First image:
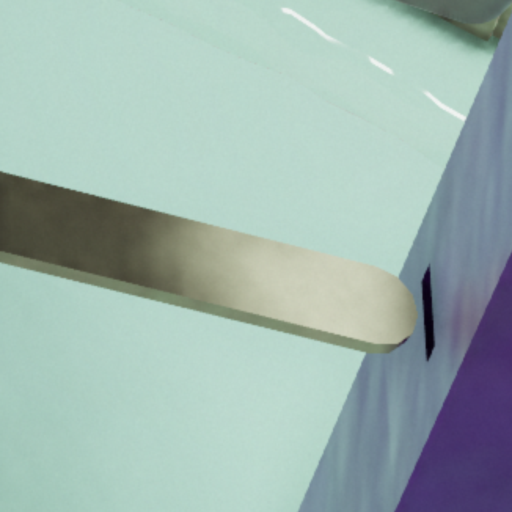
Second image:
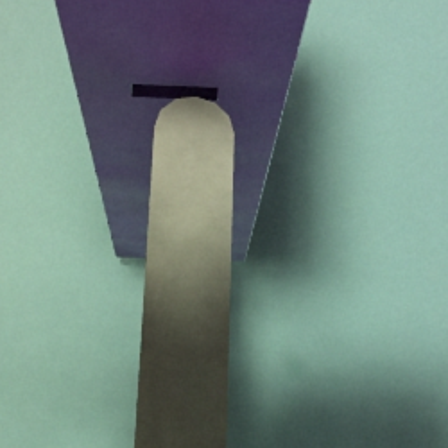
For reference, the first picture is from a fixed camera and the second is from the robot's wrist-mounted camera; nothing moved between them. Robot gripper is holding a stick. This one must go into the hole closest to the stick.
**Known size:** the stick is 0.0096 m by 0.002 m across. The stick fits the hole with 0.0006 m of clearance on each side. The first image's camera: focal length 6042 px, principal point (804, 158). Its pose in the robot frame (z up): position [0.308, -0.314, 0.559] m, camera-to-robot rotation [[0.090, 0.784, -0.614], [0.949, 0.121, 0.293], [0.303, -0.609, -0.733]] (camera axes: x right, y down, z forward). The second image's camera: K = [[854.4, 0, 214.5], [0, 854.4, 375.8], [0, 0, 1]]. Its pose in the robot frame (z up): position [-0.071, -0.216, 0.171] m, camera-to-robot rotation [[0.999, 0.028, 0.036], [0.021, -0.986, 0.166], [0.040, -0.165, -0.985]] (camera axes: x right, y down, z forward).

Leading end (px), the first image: (414, 320)
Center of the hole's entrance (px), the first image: (428, 313)
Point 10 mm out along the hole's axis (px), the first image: (335, 302)
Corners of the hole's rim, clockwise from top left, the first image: (429, 263), (434, 345), (426, 364), (421, 281)
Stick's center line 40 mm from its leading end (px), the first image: (58, 231)
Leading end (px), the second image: (195, 101)
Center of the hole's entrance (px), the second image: (174, 92)
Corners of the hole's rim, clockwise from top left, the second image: (130, 83), (218, 87), (217, 100), (131, 96)
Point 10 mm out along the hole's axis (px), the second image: (171, 167)
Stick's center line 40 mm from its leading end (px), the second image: (181, 412)
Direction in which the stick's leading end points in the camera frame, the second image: [0.03, -0.94, 0.34]
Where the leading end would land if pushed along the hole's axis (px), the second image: (195, 85)
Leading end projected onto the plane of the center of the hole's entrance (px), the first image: (434, 322)
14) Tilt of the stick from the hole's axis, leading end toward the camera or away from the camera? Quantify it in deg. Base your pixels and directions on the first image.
Away, 8°
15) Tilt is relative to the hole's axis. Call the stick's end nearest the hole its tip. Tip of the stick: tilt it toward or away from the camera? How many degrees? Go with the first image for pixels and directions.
Toward, 8°
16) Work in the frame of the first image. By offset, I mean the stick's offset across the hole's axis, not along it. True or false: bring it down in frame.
False
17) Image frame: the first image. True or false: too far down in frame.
True
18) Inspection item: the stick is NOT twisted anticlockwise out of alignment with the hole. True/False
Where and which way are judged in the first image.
True
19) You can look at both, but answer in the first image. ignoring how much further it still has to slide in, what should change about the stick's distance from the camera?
make it farther
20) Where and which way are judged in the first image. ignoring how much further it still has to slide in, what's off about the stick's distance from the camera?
it's too close
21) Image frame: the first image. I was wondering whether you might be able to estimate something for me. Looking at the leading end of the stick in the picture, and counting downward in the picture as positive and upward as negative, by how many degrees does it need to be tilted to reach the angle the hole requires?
-7°
